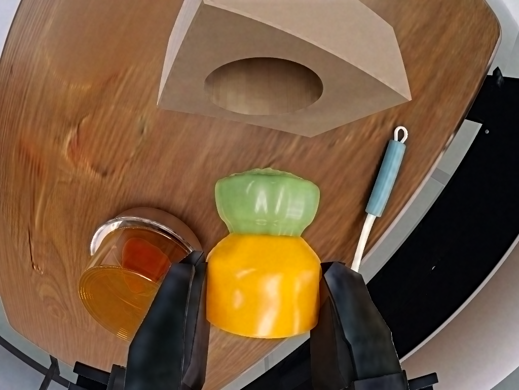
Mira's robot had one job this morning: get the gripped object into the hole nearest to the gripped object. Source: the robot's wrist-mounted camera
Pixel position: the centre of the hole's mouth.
x=263, y=92
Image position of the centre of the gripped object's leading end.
x=270, y=171
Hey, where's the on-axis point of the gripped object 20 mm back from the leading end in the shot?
x=266, y=234
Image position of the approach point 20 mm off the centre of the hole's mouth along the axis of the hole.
x=263, y=151
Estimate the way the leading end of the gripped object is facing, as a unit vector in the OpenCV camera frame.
[0.07, -0.99, 0.11]
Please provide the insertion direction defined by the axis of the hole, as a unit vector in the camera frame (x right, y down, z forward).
[0.01, -1.00, 0.10]
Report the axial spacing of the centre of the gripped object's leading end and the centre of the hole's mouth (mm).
25 mm
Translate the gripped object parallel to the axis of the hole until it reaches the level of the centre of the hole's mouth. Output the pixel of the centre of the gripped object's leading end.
x=270, y=101
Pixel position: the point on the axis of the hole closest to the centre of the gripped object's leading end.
x=262, y=166
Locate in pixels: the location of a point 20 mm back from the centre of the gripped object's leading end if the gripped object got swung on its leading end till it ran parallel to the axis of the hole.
x=270, y=234
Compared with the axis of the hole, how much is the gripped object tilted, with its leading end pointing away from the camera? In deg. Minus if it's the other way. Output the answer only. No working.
0.9
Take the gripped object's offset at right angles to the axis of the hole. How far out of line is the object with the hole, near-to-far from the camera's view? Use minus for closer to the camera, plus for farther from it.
+7 mm
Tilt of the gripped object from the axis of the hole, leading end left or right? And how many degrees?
right, 3.9 degrees
